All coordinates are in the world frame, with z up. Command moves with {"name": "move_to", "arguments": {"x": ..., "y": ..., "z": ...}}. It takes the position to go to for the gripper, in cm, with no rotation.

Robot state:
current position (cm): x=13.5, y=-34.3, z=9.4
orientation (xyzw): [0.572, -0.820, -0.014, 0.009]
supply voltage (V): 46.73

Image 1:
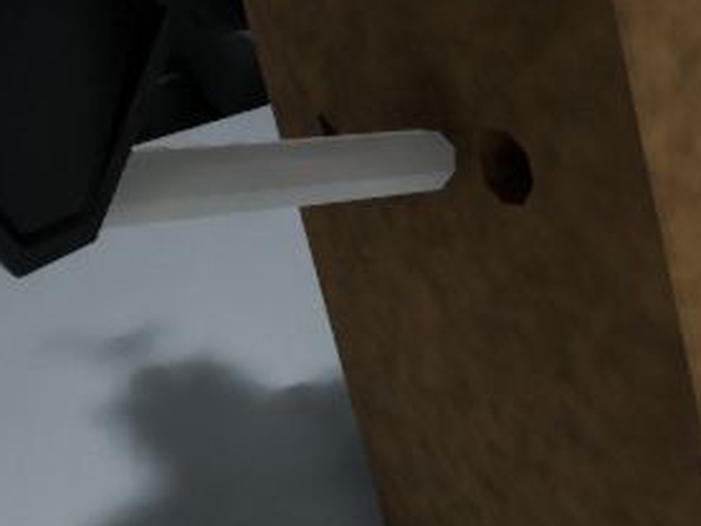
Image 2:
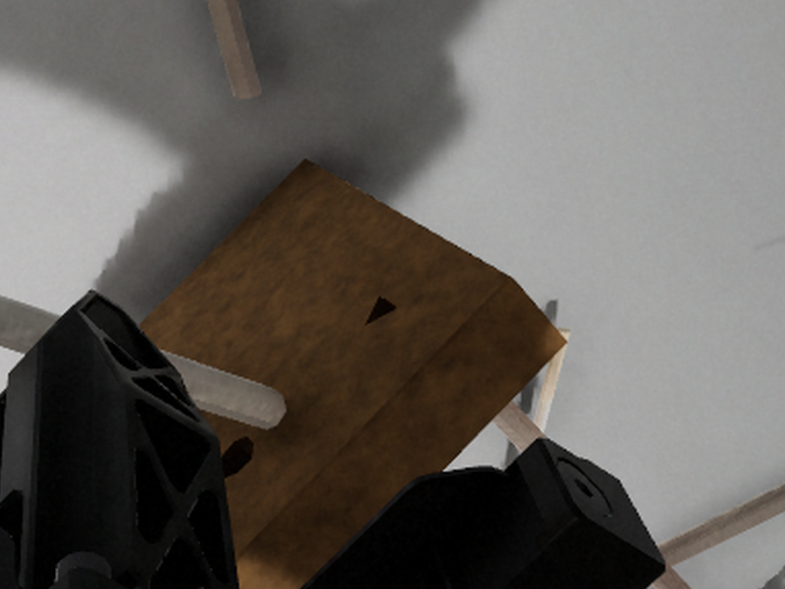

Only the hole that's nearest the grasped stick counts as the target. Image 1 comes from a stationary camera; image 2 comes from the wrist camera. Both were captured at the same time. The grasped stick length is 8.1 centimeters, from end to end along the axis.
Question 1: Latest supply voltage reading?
46.73 V
